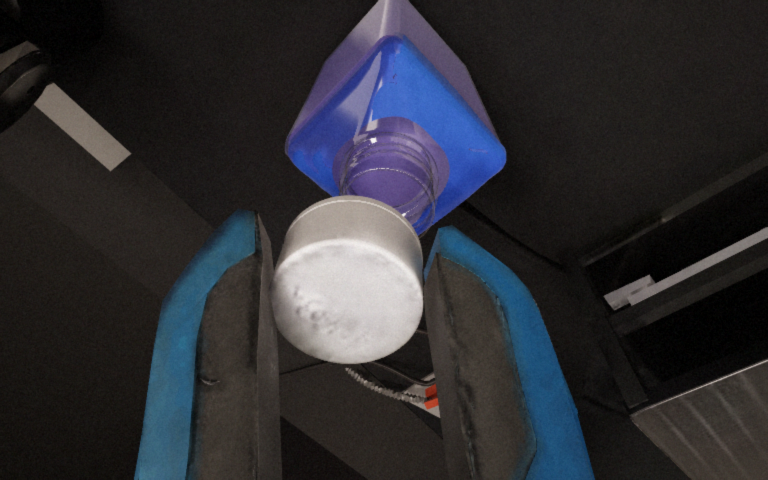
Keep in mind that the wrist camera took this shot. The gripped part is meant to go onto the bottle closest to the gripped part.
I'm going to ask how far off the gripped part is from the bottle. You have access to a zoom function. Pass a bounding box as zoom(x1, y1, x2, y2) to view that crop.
zoom(270, 70, 570, 370)
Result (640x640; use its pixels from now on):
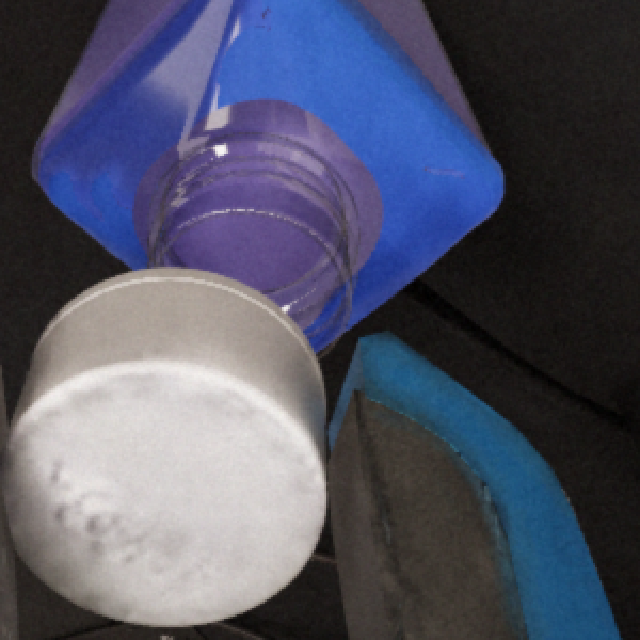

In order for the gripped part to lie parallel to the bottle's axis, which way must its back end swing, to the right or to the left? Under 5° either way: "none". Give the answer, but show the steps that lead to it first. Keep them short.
Leading end at (176, 402)
20 mm back along its center line: (162, 491)
If it were straight, that would be at (163, 503)
The difference has a component of 1.4 px to the left
At about 8.36 px/mm, that's 1.4 / 8.36 = 0.2 mm
Its back end leans asin(0.2 / 20) = 1° that way, so its leading end points to the right
So: none

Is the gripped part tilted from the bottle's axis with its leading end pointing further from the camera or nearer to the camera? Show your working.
Leading end at (176, 402)
20 mm back along its center line: (162, 491)
If it were straight, that would be at (163, 503)
The difference has a component of 11.7 px nearer to the camera
At about 6.14 px/mm, that's 11.7 / 6.14 = 1.9 mm
Its back end leans asin(1.9 / 20) = 5° that way, so its leading end points further from the camera
So: Further

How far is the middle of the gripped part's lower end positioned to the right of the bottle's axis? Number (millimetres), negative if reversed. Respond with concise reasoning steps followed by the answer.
Leading end at (176, 402), bottle at (248, 300)
Gap along the axis ≈ 29.0 mm
Pushed straight on, it lands at (190, 293)
Its miss has a component of 58.4 px to the left
Scale that way ≈ 6.21 px/mm
Offset = 58.4 / 6.21 = 9.4 mm
So: -9.4

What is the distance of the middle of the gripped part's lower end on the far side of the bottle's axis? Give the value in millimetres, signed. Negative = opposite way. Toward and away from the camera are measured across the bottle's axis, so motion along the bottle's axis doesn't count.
-0.5

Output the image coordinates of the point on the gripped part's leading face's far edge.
(168, 519)

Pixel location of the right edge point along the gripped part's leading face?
(324, 415)

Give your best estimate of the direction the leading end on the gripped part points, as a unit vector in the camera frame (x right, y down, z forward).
[0.02, -0.49, 0.87]

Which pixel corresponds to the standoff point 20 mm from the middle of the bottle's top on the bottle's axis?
(245, 373)

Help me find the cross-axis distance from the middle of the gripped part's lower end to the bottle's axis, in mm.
9.4 mm
